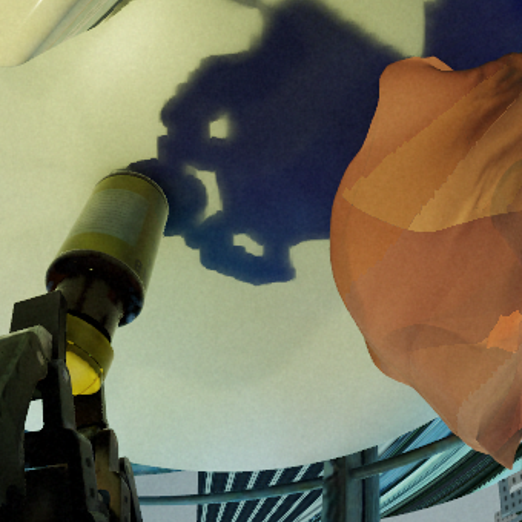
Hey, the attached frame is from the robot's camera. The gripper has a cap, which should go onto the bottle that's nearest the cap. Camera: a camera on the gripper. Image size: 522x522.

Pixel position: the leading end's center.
(71, 341)

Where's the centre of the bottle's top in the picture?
(75, 333)

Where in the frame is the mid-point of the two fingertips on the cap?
(61, 333)

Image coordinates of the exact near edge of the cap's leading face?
(81, 319)

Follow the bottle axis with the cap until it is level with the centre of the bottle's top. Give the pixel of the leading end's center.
(74, 335)

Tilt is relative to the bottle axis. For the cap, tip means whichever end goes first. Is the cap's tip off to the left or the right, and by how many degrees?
The right, 5°

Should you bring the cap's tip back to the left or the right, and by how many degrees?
The left, 5°

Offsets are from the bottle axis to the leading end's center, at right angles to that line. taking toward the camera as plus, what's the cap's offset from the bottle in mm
-2.0 mm

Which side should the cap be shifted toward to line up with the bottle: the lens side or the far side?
the lens side
